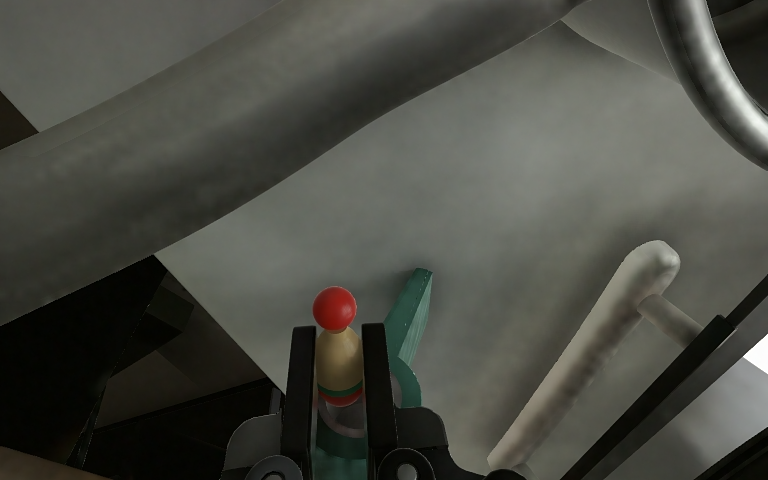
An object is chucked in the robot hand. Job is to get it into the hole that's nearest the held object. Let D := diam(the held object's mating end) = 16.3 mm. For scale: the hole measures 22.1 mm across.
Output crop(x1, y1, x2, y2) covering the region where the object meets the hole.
crop(220, 260, 440, 480)
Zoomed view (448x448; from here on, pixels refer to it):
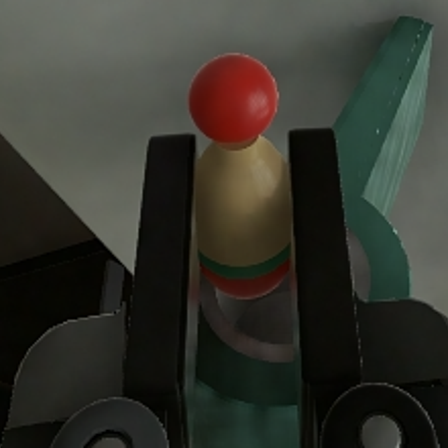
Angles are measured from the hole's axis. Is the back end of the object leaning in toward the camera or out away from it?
away
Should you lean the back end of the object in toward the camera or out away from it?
toward
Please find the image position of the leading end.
[248, 264]
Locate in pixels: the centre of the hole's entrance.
[284, 276]
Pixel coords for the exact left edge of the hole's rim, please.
[214, 284]
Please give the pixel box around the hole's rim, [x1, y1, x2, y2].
[215, 217, 354, 344]
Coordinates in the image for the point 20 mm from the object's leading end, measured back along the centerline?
[240, 177]
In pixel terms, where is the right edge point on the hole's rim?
[353, 267]
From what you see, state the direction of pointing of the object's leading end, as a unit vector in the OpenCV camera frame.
[0.00, 0.83, 0.56]
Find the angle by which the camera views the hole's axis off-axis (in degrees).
32
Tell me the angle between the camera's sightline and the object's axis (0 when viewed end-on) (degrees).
35
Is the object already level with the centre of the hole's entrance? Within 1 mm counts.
no
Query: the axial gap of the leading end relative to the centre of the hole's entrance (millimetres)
4.8
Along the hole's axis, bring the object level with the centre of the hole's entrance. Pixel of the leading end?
[250, 282]
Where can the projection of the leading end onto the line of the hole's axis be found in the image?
[283, 258]
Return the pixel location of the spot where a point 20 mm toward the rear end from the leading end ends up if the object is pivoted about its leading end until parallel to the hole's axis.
[240, 181]
